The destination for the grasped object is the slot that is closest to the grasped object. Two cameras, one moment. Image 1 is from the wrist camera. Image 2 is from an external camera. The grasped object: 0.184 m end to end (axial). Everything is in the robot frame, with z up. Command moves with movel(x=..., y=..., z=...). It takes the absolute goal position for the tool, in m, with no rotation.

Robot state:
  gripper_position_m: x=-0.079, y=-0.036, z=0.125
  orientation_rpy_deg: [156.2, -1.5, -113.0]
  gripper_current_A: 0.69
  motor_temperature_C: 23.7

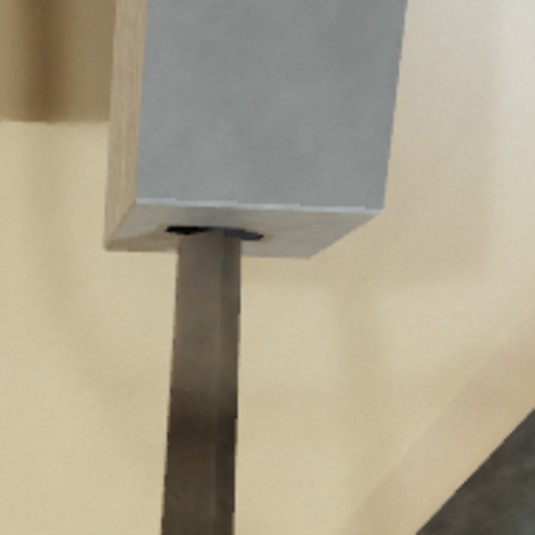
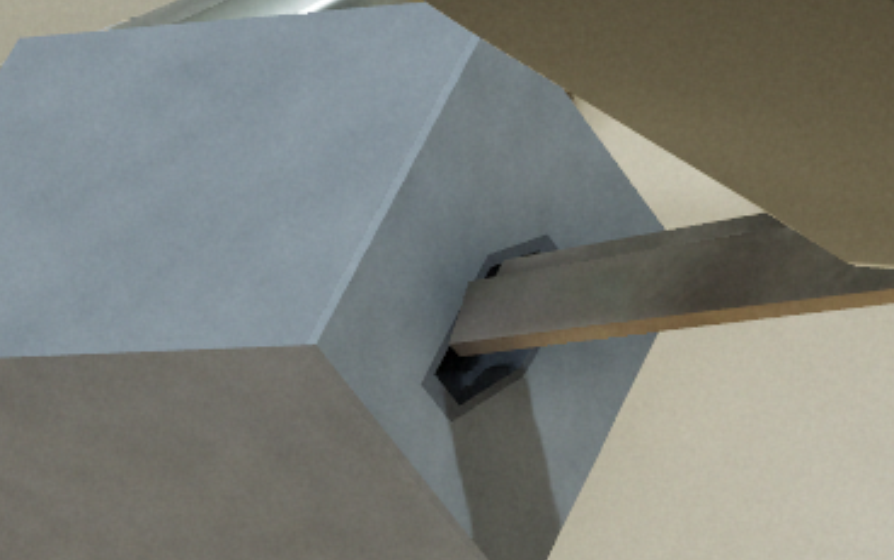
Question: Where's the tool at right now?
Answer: x=-0.079, y=-0.036, z=0.125
